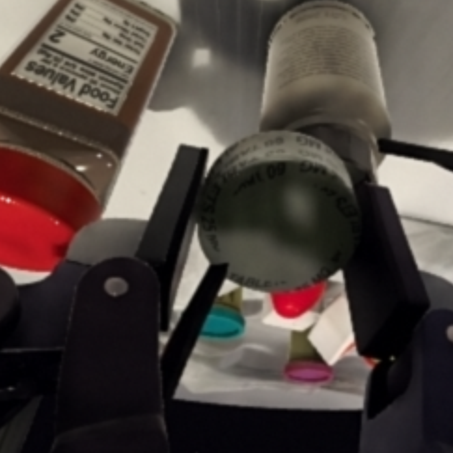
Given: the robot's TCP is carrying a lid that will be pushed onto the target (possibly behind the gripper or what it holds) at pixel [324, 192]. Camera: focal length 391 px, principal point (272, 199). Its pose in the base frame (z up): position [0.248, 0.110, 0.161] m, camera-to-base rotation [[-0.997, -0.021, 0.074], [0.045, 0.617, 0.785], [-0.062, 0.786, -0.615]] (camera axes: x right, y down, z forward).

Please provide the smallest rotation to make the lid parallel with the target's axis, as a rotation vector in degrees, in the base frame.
[-20, 6, 0]

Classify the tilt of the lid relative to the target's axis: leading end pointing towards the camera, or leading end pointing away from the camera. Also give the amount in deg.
21° away

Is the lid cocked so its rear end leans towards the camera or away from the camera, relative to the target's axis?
towards

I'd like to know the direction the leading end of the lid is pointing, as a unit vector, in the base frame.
[0.10, 0.35, -0.93]

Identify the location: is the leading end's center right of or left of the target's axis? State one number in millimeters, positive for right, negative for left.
-13.5

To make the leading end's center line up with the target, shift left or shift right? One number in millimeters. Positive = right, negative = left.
+13.5

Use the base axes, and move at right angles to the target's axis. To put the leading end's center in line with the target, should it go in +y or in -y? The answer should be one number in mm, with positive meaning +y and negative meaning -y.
+15.2

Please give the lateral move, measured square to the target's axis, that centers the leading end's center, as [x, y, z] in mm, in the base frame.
[-13.6, 15.2, 0.0]

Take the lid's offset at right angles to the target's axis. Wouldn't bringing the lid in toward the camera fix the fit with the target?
No

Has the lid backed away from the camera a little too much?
No

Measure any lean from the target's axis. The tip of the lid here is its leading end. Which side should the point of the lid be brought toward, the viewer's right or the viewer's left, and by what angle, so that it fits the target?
The viewer's right, 6°

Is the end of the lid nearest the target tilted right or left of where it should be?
left

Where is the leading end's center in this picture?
(277, 201)

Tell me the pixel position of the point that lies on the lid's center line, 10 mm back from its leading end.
(278, 222)

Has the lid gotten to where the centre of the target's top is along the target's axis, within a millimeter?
no

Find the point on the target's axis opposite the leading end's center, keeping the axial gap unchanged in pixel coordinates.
(325, 233)

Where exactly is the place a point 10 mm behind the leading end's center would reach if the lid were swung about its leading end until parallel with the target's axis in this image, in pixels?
(275, 232)

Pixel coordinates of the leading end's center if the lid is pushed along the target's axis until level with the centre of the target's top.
(280, 158)
